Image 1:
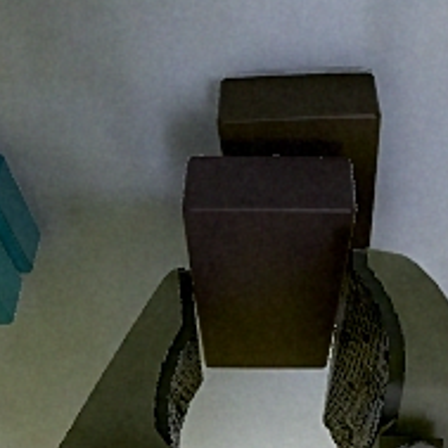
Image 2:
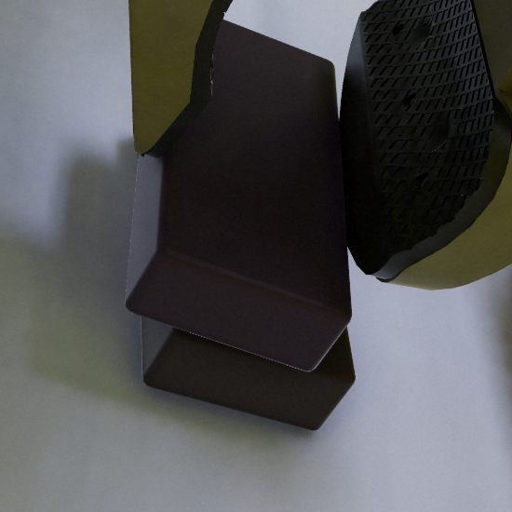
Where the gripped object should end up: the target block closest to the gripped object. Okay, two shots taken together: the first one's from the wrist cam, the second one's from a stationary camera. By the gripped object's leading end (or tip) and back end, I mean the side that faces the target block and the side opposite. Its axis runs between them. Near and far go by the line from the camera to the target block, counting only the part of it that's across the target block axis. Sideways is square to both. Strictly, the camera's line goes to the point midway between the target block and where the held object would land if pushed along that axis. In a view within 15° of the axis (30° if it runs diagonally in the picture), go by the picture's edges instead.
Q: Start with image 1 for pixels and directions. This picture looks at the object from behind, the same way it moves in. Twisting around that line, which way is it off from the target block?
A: Clockwise.
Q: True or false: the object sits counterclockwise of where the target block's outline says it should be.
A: False.
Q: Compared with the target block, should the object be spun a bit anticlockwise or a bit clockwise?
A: anticlockwise
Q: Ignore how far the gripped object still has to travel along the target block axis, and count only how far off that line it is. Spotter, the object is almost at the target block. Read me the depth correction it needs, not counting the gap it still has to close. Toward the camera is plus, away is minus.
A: +4.4 mm
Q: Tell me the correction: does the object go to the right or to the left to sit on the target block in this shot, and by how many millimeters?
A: To the right, 7.5 millimeters
